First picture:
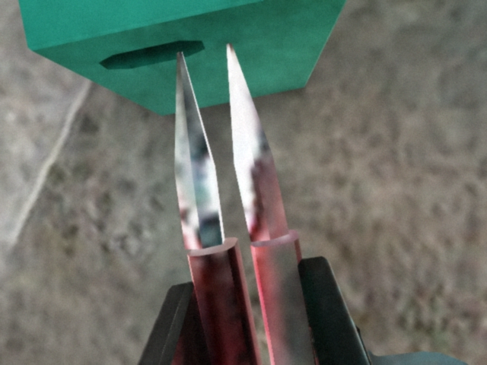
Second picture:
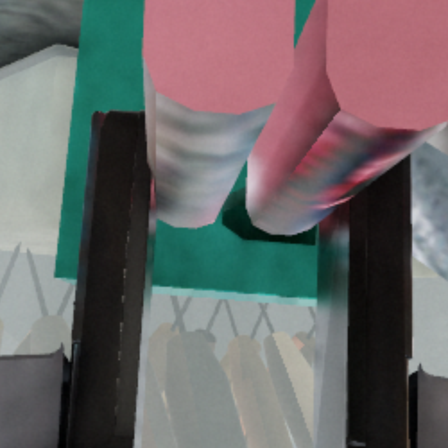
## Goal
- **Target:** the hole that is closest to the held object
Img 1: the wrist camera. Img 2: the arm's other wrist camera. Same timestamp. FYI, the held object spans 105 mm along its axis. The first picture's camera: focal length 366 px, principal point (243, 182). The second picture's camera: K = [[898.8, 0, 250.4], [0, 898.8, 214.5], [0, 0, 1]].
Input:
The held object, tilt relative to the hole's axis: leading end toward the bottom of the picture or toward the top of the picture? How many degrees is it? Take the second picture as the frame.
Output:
1 degree down
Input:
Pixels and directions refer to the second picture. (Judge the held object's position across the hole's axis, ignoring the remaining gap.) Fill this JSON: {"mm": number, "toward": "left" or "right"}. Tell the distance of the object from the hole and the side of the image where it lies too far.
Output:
{"mm": 11, "toward": "left"}
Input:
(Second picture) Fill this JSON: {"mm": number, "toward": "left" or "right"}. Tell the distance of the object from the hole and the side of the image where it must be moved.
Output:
{"mm": 11, "toward": "right"}
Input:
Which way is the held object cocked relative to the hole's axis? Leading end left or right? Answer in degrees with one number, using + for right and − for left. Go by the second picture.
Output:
0
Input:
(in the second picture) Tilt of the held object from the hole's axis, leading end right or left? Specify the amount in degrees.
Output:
0 degrees
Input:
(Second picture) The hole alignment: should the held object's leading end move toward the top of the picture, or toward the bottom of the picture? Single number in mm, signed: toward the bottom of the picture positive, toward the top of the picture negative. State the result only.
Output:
0
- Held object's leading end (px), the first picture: (203, 47)
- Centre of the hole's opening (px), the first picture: (152, 55)
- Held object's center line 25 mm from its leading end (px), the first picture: (225, 165)
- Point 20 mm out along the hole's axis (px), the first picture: (170, 149)
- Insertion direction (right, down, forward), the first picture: [-0.18, -0.98, -0.03]
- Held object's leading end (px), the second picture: (223, 211)
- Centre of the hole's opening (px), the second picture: (283, 215)
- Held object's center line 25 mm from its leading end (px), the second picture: (234, 190)
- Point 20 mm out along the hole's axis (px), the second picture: (298, 200)
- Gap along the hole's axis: 1 mm
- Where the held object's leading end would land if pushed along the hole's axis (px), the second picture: (223, 211)
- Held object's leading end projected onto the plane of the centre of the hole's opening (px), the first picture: (203, 44)
